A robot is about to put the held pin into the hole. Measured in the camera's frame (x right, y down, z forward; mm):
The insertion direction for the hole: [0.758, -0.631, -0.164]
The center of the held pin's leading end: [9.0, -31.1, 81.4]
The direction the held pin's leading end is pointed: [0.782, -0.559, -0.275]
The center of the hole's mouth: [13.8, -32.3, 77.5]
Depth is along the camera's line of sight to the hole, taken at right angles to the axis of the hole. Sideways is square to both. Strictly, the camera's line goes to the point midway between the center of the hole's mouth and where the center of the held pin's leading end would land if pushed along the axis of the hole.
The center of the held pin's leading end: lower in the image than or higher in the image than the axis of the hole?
higher

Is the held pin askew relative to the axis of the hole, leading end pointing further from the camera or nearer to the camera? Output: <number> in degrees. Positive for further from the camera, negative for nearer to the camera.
-7

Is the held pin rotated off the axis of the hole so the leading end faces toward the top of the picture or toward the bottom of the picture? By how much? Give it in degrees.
3° down

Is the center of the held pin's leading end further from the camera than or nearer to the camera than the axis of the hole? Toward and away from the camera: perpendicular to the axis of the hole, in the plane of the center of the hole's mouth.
further
